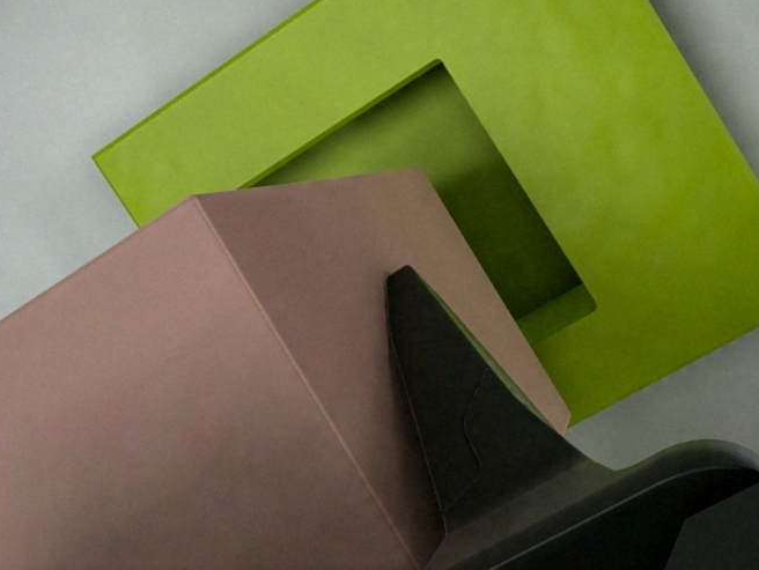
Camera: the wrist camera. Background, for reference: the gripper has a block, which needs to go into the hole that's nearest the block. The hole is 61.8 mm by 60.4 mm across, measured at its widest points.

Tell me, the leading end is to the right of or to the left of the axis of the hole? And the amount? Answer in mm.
3.1 mm left
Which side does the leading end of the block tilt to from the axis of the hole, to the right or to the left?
right
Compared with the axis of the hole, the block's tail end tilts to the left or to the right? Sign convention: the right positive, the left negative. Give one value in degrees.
-6
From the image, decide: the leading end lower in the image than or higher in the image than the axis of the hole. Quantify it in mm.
20.1 mm lower
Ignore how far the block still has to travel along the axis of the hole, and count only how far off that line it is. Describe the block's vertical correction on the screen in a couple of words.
Move it up
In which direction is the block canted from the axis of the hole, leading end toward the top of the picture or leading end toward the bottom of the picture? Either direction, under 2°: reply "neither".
down
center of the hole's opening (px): (393, 260)
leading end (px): (374, 359)
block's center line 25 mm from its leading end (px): (336, 387)
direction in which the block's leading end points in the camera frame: [0.27, -0.09, 0.96]
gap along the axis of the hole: 5.1 mm
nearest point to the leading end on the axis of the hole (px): (389, 265)
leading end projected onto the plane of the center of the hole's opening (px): (378, 352)
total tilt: 8°
